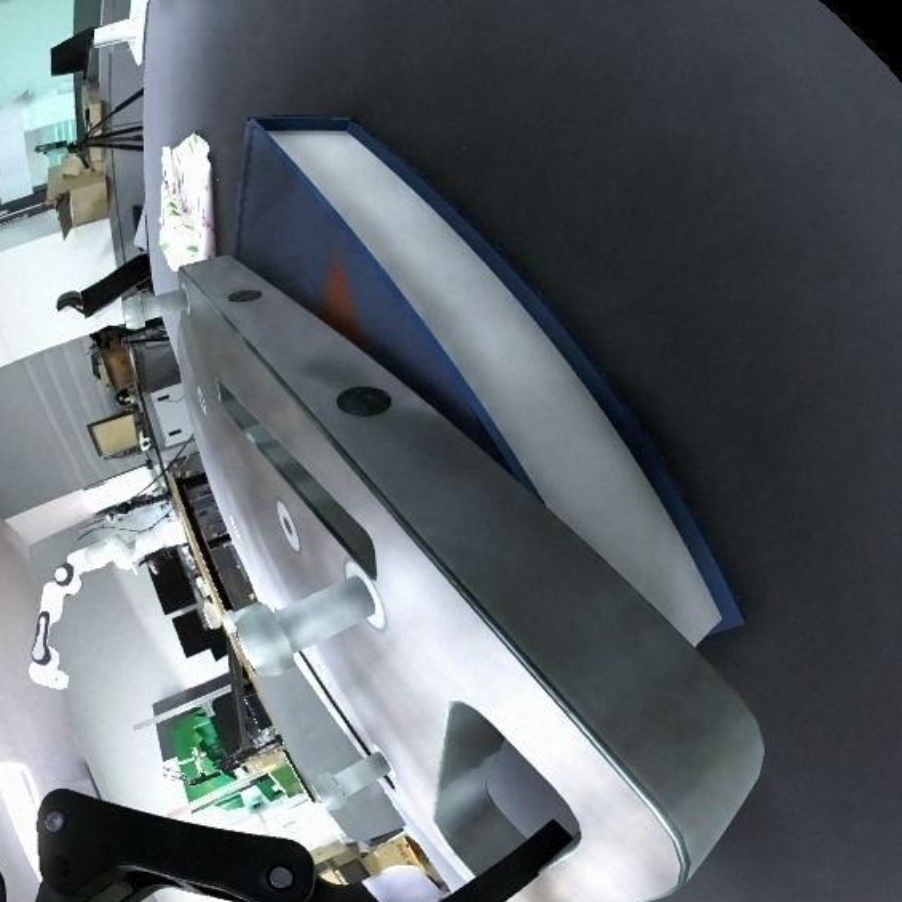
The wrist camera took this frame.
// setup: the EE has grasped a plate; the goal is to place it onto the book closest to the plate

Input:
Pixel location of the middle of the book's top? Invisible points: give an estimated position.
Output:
(315, 533)

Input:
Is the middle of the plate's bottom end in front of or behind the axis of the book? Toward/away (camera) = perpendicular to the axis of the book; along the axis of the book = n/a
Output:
in front

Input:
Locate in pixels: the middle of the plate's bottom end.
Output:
(321, 529)

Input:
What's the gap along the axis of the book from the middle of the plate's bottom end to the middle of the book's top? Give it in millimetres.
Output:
4 mm

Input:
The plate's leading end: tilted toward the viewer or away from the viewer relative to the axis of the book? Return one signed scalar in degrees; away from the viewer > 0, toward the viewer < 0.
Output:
-1

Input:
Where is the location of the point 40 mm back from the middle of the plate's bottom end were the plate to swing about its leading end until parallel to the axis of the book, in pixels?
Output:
(218, 571)

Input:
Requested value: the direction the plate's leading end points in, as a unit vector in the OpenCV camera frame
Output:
[0.83, -0.35, 0.42]

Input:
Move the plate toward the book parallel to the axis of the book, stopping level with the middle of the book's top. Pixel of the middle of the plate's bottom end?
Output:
(330, 526)

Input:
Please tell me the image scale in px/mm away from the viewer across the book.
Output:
0.7

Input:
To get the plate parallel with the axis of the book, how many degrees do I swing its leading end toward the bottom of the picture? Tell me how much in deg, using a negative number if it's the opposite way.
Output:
0

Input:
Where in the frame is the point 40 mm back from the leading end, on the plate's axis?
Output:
(218, 572)

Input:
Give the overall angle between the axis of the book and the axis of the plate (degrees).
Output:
1 degree
